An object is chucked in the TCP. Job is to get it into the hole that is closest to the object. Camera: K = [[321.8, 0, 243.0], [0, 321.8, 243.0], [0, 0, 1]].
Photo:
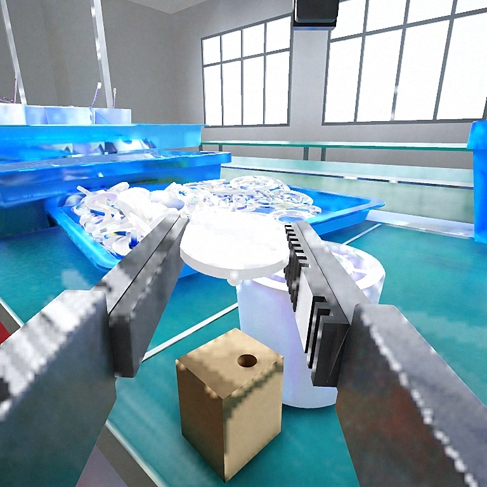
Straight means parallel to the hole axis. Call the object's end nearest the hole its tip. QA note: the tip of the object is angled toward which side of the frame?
Left

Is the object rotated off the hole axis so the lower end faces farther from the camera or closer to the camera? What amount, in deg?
11° farther

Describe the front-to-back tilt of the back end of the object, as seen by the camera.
Leaning toward the camera

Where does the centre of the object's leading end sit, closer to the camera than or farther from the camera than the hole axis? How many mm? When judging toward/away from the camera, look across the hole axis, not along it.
1.7 mm farther

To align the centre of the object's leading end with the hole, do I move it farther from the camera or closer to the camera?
Closer
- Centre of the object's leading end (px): [234, 282]
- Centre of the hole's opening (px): [247, 360]
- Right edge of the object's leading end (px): [242, 283]
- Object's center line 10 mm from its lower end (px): [235, 255]
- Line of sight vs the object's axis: 53°
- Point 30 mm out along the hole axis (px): [247, 276]
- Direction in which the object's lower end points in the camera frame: [-0.05, 0.87, 0.49]
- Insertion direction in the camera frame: [0.00, 0.95, 0.32]
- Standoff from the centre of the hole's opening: 27.2 mm
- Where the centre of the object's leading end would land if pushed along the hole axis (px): [235, 357]
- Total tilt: 11°
